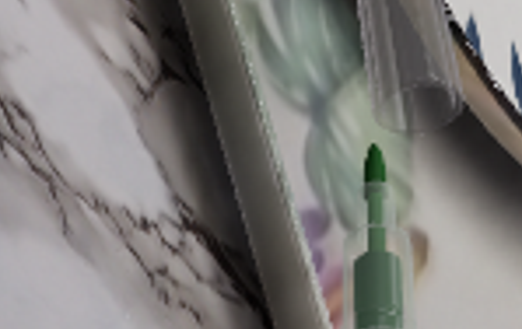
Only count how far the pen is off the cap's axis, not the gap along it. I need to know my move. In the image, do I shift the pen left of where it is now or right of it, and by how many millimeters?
Right of it, 6 mm
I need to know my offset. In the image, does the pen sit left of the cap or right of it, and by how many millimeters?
Left of it, 6 mm
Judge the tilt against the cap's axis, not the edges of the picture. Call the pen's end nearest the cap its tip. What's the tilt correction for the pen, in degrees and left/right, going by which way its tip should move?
5.8° left
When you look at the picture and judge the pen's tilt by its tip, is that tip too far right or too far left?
The tip is too far right.
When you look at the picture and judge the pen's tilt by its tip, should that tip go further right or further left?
The tip should go further left.
